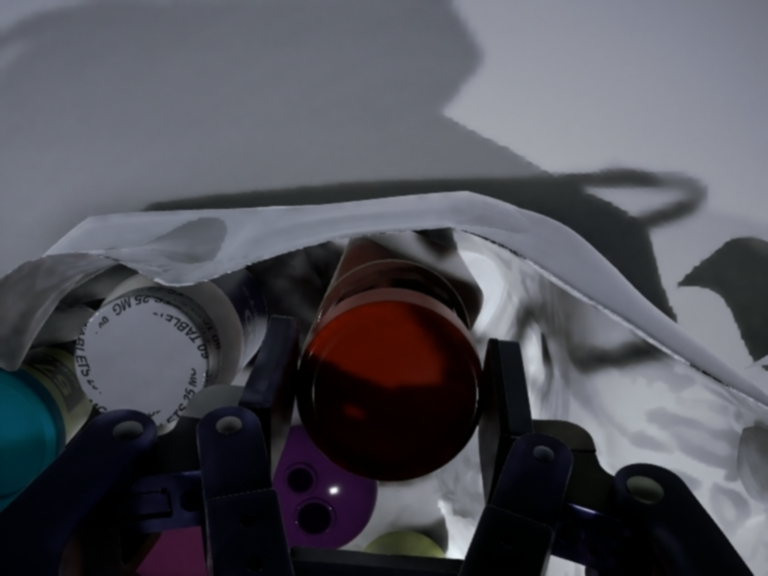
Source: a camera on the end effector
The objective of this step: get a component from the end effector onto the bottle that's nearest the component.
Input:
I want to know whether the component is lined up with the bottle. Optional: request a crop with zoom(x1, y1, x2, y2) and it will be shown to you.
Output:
zoom(270, 210, 610, 550)
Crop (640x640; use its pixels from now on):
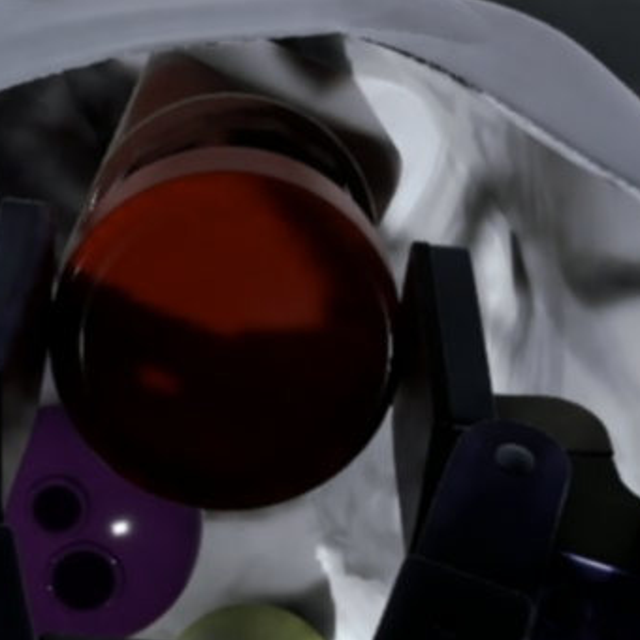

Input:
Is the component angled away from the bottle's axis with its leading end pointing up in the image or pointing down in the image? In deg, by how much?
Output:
Up, 2 deg

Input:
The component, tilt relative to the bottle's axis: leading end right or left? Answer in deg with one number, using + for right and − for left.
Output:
0

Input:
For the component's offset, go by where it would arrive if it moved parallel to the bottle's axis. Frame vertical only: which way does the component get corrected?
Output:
Toward the top

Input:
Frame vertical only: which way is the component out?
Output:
Toward the bottom
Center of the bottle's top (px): (230, 260)
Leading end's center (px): (226, 312)
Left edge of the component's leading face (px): (57, 312)
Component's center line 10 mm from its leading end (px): (226, 337)
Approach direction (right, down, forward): [0.01, -0.17, 0.99]
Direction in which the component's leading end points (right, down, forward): [0.01, -0.21, 0.98]

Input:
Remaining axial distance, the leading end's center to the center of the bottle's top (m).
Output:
Unclear when looking along the axis: roughly 0.000 to 0.018 m. A look from the side would help.
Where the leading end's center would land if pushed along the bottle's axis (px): (227, 287)
